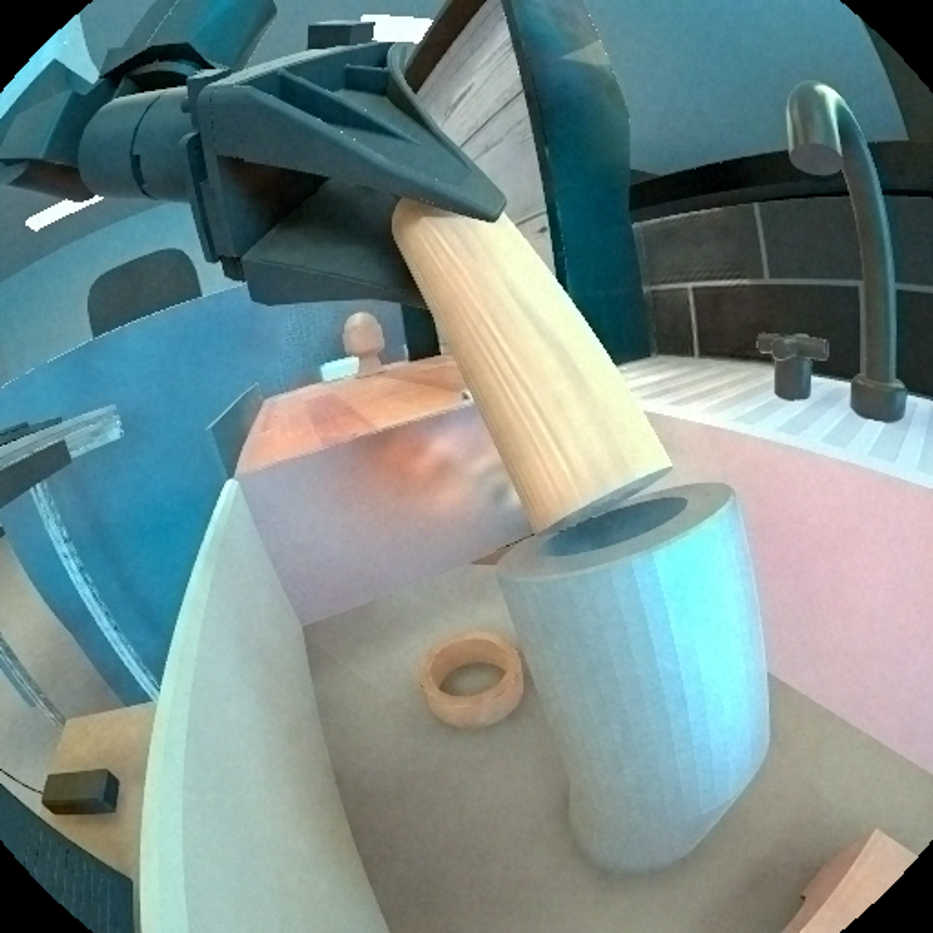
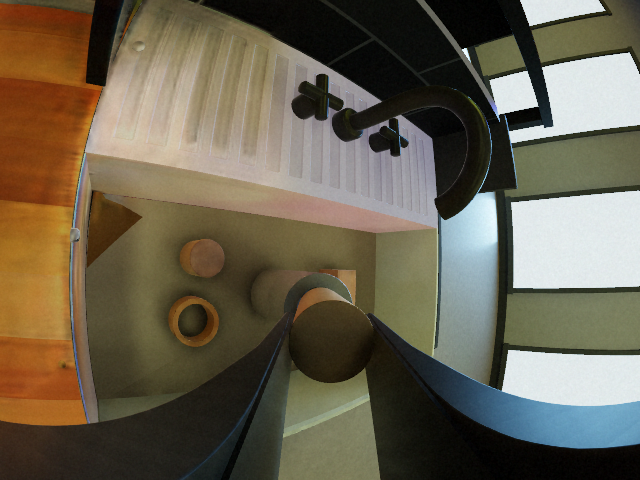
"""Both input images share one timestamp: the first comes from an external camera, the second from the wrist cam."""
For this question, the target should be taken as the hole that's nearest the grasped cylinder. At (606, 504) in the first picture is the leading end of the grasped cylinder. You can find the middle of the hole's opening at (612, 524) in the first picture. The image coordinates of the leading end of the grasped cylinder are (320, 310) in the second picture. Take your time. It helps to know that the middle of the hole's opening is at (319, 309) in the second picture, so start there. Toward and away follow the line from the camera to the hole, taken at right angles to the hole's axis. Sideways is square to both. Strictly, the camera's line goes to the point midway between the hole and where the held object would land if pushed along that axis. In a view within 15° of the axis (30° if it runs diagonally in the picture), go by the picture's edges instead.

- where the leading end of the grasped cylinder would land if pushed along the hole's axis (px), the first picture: (612, 524)
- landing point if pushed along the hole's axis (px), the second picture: (318, 309)
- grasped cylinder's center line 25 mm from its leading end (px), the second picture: (322, 315)
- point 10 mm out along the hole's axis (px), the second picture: (324, 311)
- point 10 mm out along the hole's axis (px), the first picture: (596, 475)
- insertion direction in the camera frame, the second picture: [-0.31, 0.08, 0.95]
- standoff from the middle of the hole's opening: 4.2 mm

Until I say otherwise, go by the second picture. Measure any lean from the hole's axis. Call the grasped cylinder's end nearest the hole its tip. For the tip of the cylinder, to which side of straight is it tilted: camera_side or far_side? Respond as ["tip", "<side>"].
["tip", "far_side"]

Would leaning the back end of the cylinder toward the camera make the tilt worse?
Yes

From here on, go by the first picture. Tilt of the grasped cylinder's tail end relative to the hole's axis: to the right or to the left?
left
